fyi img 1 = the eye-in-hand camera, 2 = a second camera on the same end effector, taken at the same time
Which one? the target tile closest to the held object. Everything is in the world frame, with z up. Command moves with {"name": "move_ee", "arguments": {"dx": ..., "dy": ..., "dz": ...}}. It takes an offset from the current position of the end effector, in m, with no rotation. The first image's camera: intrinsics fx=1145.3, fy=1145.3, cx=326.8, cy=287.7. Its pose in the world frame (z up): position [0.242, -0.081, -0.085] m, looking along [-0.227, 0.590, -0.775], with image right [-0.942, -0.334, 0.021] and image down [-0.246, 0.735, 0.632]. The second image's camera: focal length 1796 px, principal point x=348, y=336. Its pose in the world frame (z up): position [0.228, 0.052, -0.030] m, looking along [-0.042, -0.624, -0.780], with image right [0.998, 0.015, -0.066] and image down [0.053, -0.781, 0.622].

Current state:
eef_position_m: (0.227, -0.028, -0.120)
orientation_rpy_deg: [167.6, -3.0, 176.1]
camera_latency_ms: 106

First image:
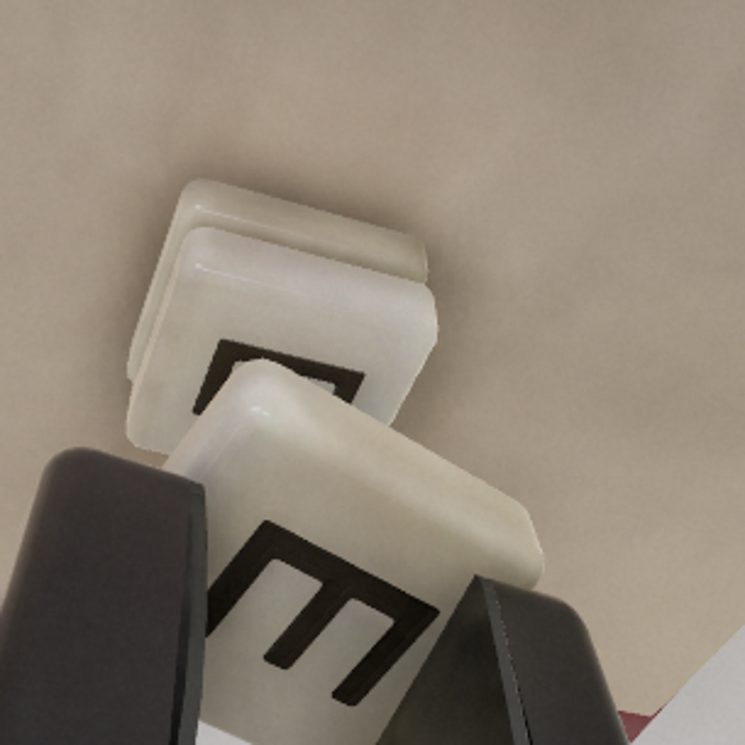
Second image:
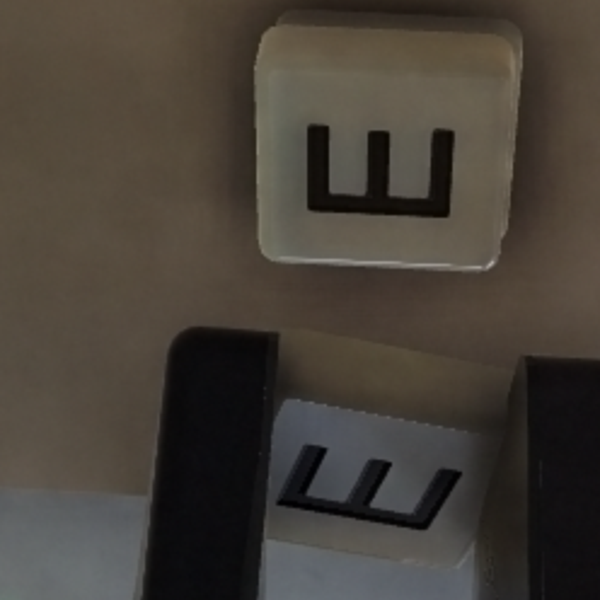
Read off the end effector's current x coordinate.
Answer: 0.227

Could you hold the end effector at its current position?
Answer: {"name": "move_ee", "arguments": {"dx": 0.000, "dy": 0.000, "dz": 0.000}}
